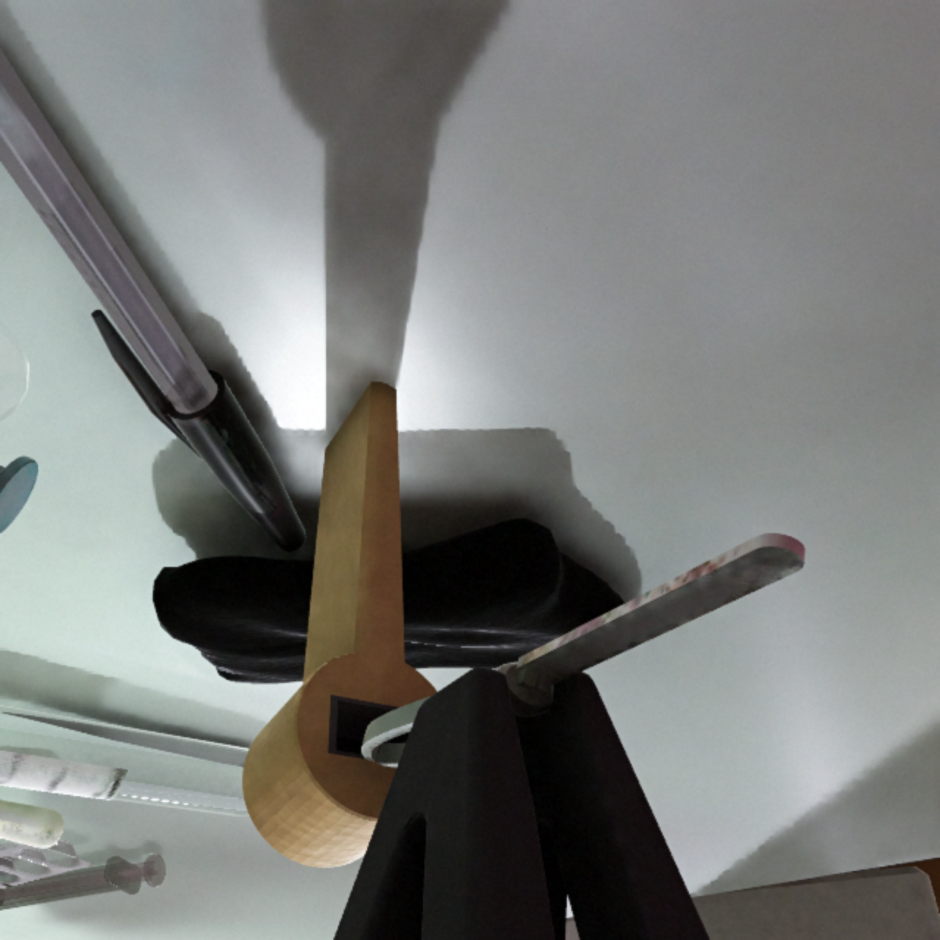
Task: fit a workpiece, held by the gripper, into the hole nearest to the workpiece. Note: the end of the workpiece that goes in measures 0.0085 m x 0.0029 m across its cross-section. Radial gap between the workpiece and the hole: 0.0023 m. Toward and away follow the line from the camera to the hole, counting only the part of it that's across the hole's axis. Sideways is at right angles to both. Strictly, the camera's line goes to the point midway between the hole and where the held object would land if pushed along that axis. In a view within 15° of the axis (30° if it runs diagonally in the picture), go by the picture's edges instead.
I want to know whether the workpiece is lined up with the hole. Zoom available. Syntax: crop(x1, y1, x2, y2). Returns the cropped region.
crop(240, 650, 490, 900)
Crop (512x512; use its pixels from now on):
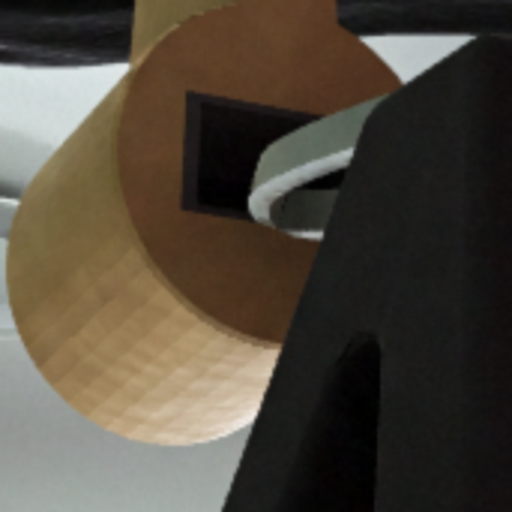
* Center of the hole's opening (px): [284, 166]
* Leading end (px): [282, 208]
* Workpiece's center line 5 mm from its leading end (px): [312, 194]
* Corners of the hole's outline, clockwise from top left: [201, 101], [367, 132], [368, 231], [196, 203]
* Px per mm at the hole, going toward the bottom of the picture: 14.3
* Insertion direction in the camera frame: [-0.47, 0.54, 0.70]
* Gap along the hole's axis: 5.8 mm
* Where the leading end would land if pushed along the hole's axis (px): [248, 238]
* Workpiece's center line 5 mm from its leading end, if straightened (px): [314, 181]
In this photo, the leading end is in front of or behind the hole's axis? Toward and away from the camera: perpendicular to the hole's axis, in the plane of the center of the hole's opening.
In front
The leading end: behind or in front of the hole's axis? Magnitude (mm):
5.9 mm in front
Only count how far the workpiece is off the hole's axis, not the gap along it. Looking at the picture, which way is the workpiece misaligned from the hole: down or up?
Down
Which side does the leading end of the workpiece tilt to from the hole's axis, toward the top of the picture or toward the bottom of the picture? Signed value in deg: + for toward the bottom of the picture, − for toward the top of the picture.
-6
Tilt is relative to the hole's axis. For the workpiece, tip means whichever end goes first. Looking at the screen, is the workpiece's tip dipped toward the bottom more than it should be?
No
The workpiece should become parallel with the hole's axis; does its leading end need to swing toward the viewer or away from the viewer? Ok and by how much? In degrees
8° toward
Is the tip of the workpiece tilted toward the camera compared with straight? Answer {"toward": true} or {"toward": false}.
{"toward": false}
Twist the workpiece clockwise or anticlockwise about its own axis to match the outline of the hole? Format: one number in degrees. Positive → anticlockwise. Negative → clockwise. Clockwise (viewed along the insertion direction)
12
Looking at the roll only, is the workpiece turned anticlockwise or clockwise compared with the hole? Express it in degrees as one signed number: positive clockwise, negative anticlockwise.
12
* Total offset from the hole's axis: 6.2 mm
